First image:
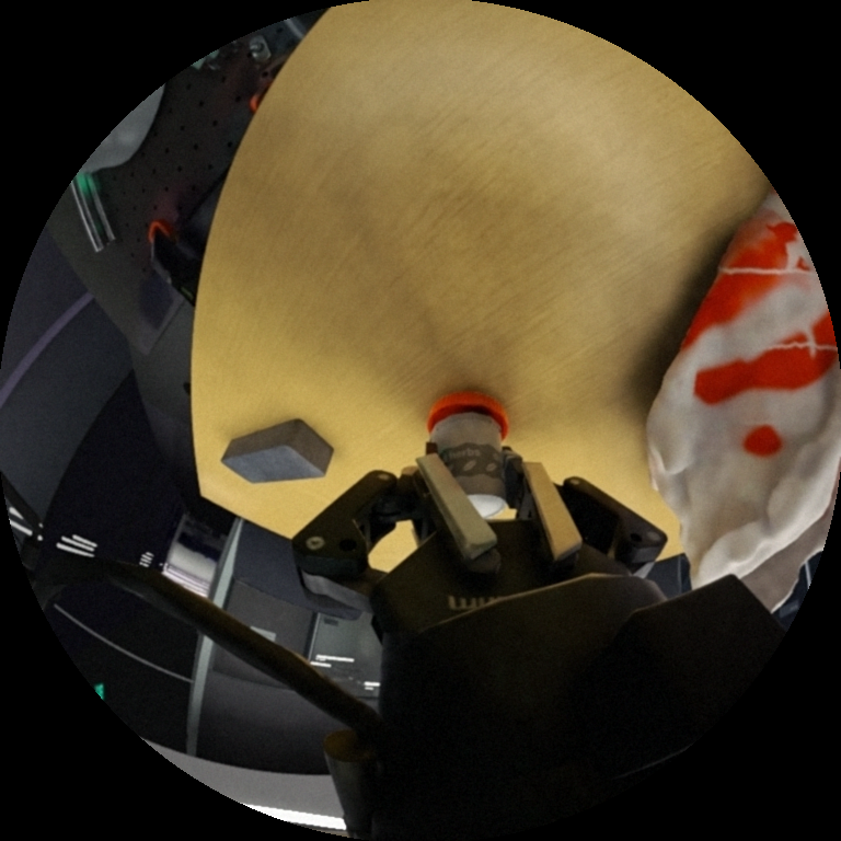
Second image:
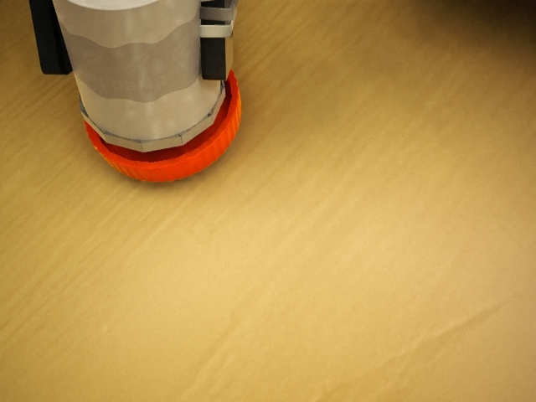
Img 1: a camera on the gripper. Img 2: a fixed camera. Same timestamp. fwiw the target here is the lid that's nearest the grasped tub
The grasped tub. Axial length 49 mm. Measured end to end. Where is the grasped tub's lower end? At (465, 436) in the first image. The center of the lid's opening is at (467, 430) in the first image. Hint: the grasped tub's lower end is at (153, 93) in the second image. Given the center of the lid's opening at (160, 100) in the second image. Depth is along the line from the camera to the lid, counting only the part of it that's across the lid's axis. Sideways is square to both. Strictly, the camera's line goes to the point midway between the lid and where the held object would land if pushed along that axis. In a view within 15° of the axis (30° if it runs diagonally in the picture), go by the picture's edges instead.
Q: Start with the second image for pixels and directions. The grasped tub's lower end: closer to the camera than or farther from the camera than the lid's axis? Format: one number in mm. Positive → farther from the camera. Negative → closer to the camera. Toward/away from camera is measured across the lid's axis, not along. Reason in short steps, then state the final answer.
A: The second image: leading end at (153, 93), lid at (160, 100)
The first image: leading end at (465, 436), lid at (467, 430)
Let g be the gap along the axis, d the offset away from the second image's camera, and s the offset to the right in the second image
s ≈ -1.0 mm
In the second image it looks 2.9 mm out along the axis: 0.67 g + 0.75 d = 2.9
In the first image it looks 4.1 mm out along the axis: 0.79 g - 0.58 d - 0.2 s = 4.1
Solving: g = 4.7 mm, d = -0.3 mm
=> -0.3
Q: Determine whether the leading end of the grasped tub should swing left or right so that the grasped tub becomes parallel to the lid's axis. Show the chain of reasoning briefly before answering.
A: Leading end at (153, 93)
30 mm back along its center line: (135, 19)
If it were straight, that would be at (121, 23)
The difference has a component of 14.8 px right
At about 3.7 px/mm, that's 14.8 / 3.7 = 4.0 mm
Its rear end leans asin(4.0 / 30) = 8° that way, so its leading end points left
=> Right
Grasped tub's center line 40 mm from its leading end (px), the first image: (471, 494)
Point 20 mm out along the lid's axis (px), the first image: (466, 456)
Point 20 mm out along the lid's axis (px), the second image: (141, 58)
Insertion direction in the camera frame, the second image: [0.12, 0.47, 0.88]
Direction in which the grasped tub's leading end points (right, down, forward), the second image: [-0.01, 0.50, 0.86]
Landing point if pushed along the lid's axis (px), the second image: (158, 102)
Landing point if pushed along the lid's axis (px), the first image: (466, 430)
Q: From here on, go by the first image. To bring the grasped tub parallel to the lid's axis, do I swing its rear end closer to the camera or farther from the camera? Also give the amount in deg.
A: Farther, 1°
